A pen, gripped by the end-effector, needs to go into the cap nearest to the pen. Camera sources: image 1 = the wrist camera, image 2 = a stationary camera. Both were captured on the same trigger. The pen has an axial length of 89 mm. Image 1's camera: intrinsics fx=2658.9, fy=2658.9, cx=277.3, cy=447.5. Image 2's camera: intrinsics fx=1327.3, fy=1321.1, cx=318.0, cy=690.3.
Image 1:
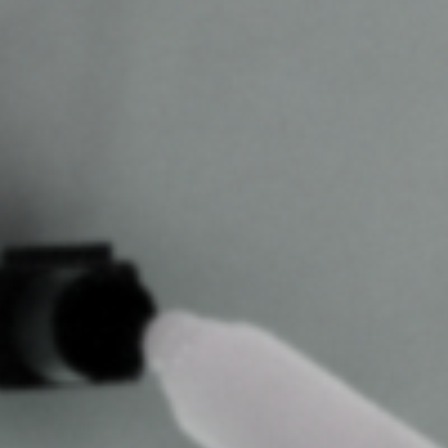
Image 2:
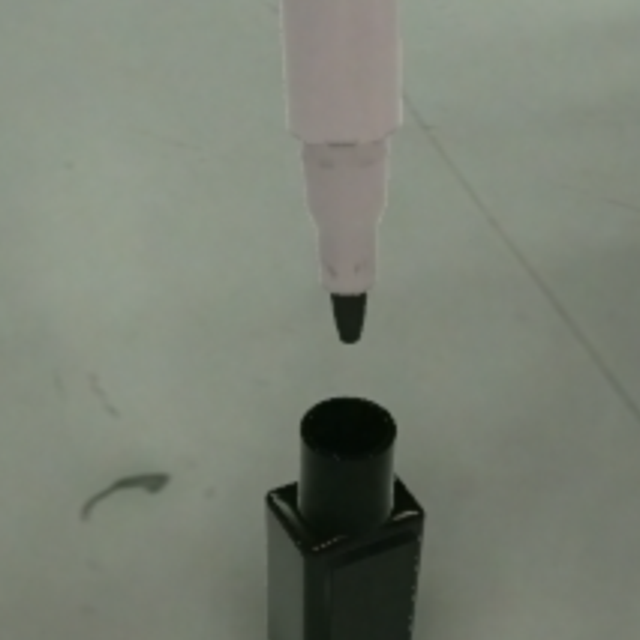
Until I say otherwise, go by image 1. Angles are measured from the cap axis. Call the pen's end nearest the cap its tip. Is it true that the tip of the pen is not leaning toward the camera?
Yes
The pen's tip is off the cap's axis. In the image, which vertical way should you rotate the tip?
Down
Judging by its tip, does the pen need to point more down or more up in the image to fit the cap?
down
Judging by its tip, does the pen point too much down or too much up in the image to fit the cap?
up
